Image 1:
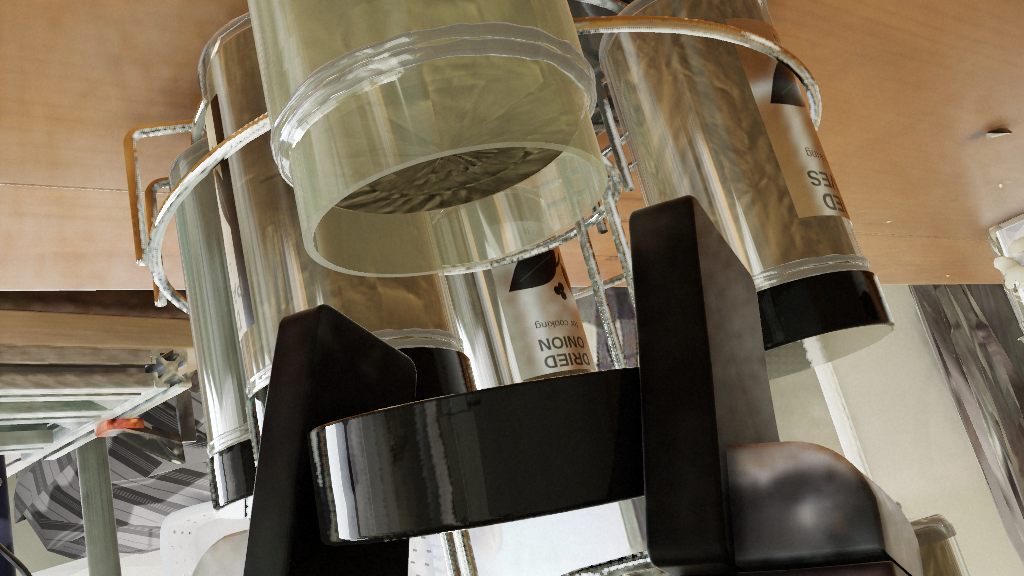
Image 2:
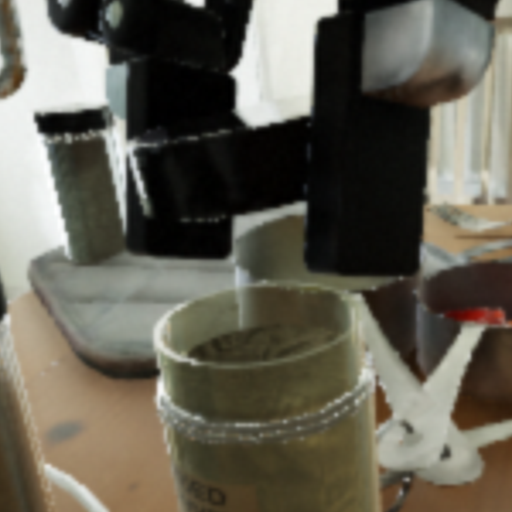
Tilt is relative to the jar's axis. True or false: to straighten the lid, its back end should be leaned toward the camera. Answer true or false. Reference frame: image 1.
true
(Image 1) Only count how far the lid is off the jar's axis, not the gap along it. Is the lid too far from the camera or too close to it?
Too close to the camera, by 5 mm.
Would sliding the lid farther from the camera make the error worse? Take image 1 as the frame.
No
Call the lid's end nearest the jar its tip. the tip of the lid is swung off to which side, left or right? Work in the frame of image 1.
right
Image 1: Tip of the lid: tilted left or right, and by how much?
Right by 4°
